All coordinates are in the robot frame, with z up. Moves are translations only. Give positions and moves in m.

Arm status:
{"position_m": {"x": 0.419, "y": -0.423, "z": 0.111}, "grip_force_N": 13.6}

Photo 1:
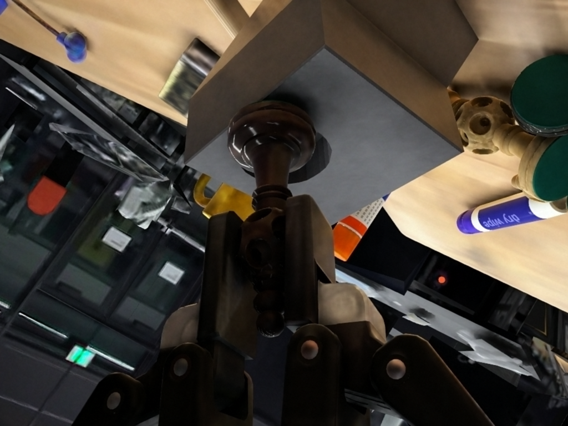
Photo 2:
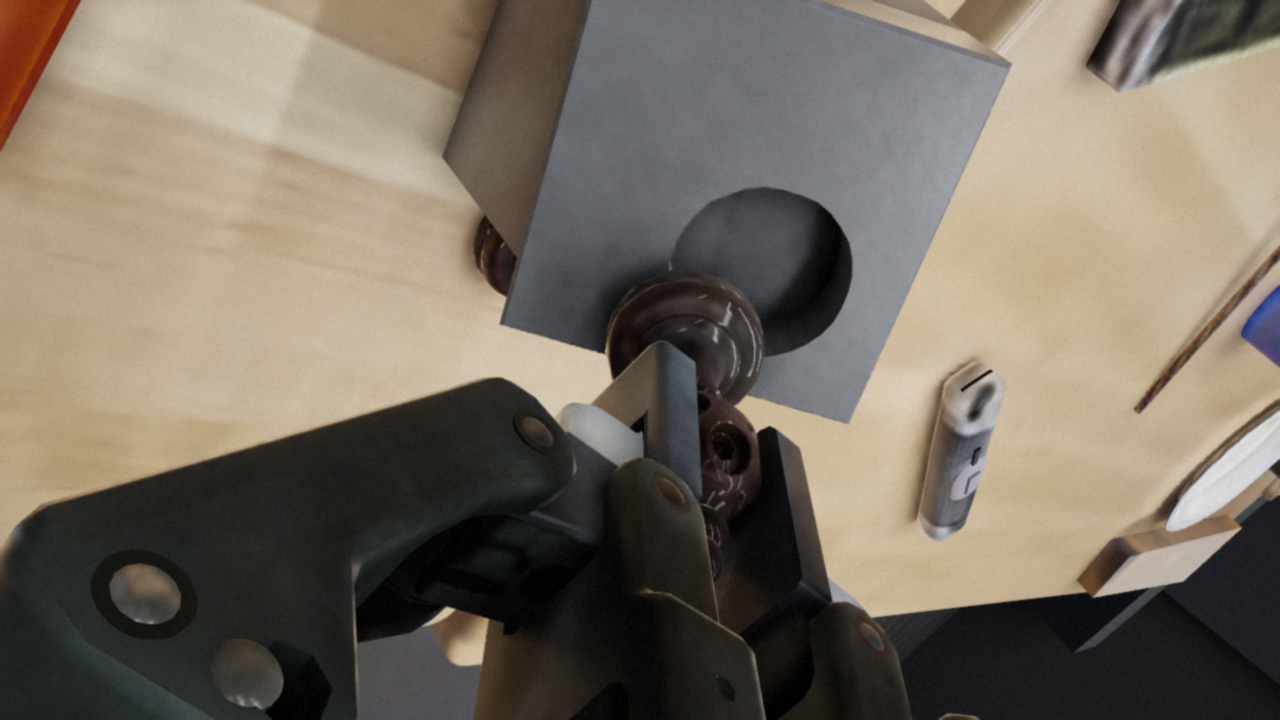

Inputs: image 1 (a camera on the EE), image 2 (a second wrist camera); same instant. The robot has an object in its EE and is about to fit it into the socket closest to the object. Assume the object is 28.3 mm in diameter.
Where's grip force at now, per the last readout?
13.6 N
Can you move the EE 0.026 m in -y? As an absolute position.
{"x": 0.419, "y": -0.449, "z": 0.111}
